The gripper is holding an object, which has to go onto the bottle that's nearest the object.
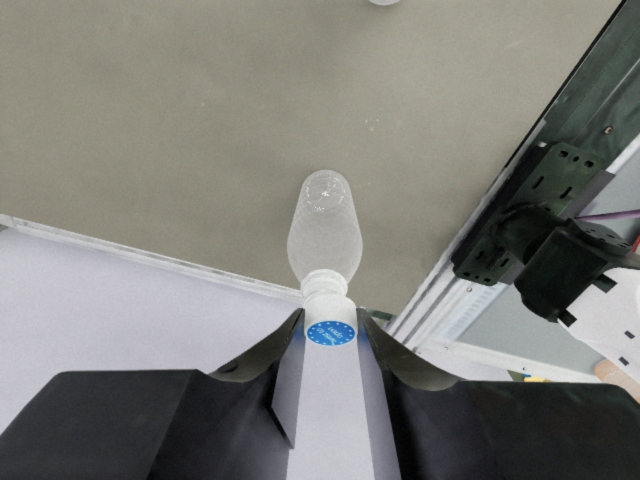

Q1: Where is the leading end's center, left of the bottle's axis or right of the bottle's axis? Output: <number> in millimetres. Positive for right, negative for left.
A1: 4.3

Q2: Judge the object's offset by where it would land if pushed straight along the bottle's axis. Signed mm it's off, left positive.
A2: -4.3 mm

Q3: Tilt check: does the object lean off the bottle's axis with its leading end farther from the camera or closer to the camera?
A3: Closer

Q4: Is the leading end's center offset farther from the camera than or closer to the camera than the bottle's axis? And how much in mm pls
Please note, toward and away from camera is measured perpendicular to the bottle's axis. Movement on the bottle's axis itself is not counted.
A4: 5.5 mm closer

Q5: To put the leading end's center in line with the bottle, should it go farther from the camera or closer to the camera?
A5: Farther

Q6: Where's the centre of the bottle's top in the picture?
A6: (323, 310)

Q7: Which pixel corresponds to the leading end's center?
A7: (330, 309)

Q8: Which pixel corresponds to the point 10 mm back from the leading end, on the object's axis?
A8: (330, 325)

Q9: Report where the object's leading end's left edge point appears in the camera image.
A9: (305, 309)

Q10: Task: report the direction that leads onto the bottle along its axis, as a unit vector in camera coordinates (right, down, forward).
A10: [0.03, -0.52, 0.85]

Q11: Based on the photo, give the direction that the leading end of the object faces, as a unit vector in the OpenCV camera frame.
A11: [0.02, -0.65, 0.76]

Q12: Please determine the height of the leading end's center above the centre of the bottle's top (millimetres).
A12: 4.7

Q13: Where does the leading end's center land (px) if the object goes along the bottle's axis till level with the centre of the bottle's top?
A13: (330, 303)

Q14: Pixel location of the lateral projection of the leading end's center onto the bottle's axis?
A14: (323, 316)

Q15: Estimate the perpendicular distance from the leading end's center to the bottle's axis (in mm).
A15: 6.9
